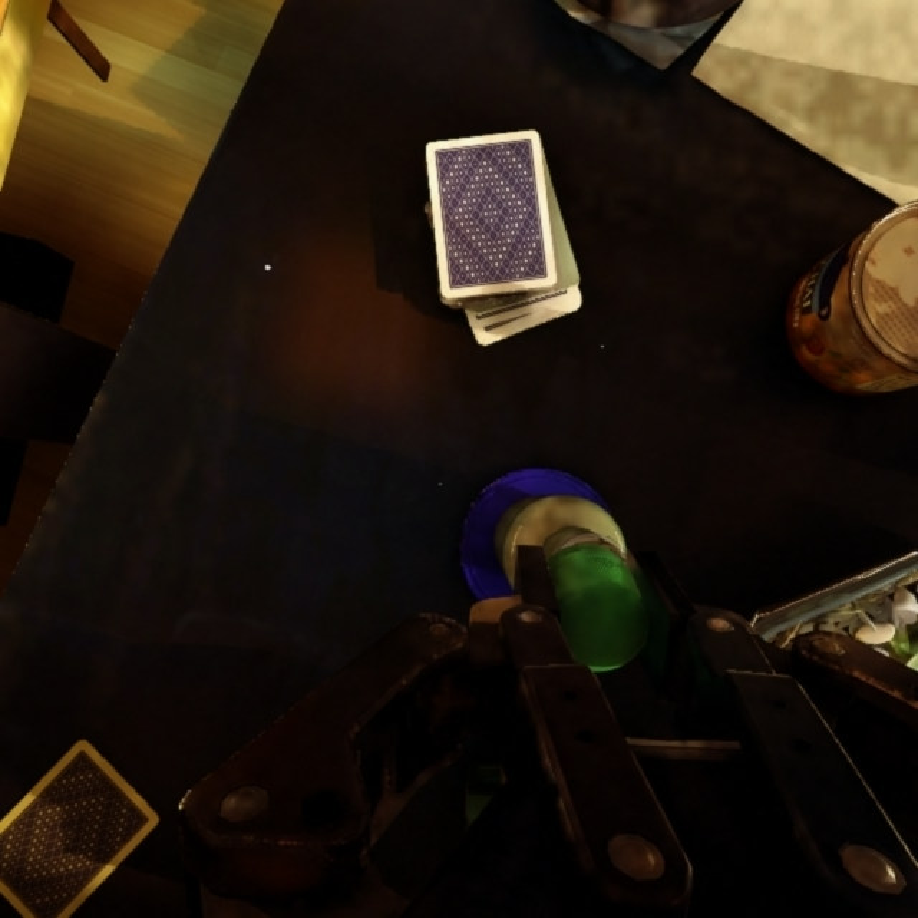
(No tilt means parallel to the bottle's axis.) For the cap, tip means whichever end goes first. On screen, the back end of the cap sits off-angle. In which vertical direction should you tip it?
Up

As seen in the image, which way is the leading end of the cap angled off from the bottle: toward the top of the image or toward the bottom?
top

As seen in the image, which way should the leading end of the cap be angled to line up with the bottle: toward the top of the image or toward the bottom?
bottom

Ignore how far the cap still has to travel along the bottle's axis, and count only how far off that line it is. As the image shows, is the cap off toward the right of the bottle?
No

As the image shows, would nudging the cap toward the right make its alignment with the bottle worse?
No
